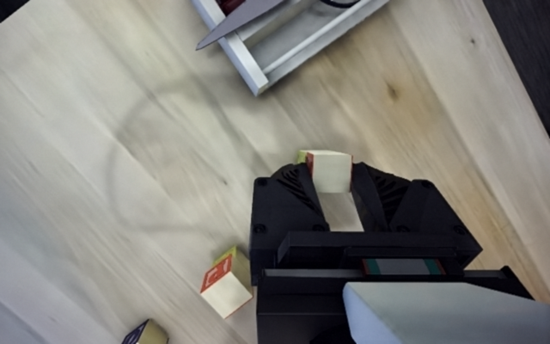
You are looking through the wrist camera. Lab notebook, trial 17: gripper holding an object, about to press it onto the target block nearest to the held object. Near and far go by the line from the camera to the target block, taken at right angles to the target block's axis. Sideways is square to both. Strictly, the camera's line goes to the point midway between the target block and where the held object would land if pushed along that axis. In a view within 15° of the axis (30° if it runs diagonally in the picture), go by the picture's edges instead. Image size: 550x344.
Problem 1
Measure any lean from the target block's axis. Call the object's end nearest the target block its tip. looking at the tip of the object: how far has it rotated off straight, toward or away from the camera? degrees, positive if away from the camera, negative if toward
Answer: +5°
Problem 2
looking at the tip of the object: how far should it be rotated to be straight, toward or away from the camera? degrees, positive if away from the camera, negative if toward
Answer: -5°
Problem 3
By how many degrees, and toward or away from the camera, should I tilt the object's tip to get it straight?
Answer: 5 degrees, toward the camera.
